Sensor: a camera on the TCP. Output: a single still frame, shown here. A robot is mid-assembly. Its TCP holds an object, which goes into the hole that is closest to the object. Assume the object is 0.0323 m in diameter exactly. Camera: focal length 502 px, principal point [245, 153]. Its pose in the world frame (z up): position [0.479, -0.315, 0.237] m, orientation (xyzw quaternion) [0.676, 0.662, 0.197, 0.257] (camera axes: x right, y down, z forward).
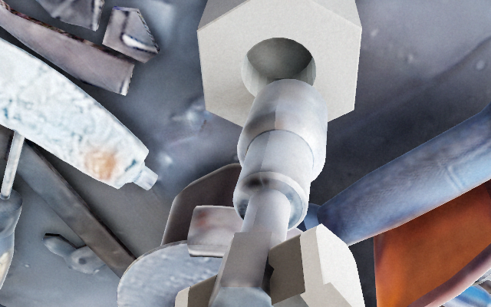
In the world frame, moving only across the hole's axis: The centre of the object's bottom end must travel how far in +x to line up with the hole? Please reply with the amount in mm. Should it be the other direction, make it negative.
-10

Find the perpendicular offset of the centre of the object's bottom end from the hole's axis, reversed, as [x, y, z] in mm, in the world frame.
[-10.2, -5.0, 0.0]

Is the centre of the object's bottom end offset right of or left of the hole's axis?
right

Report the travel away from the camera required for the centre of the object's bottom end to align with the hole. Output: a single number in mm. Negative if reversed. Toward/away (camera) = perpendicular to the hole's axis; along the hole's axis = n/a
-10

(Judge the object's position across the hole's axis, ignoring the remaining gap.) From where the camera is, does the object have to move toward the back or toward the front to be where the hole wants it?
front

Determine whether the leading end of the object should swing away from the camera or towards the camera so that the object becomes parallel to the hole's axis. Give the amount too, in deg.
towards, 7 degrees

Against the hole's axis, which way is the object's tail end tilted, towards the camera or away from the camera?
towards

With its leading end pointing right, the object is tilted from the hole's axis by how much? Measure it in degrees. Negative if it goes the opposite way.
5

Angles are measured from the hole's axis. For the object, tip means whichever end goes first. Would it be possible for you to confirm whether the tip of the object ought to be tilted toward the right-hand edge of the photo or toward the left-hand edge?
It ought to be tilted toward the left-hand edge.

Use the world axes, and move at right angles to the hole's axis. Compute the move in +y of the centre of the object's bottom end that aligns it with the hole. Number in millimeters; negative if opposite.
-5

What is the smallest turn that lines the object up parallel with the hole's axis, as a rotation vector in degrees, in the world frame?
[-5, 8, 0]

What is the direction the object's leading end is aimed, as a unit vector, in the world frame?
[0.13, 0.09, -0.99]
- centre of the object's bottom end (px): [289, 113]
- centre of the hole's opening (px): [278, 72]
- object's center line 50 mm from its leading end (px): [275, 177]
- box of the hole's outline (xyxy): [241, 37, 316, 104]
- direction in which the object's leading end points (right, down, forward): [0.17, -0.50, 0.85]

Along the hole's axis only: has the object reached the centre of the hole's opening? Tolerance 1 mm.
no
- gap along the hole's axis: 18 mm
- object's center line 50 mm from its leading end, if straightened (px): [288, 192]
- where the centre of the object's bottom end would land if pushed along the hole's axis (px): [289, 92]
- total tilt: 9 degrees
